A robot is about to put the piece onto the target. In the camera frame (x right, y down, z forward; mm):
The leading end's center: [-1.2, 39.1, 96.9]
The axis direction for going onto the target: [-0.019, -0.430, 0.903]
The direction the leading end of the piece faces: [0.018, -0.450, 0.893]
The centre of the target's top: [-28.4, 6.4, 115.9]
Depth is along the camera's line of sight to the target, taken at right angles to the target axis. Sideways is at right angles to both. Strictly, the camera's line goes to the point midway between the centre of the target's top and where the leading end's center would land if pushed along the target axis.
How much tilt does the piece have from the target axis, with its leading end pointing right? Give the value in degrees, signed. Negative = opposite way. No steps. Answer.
2

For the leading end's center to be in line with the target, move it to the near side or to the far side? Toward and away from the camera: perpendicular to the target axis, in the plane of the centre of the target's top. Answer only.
Near side

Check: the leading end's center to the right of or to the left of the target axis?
Right

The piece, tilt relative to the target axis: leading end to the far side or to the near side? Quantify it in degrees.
2 deg to the near side
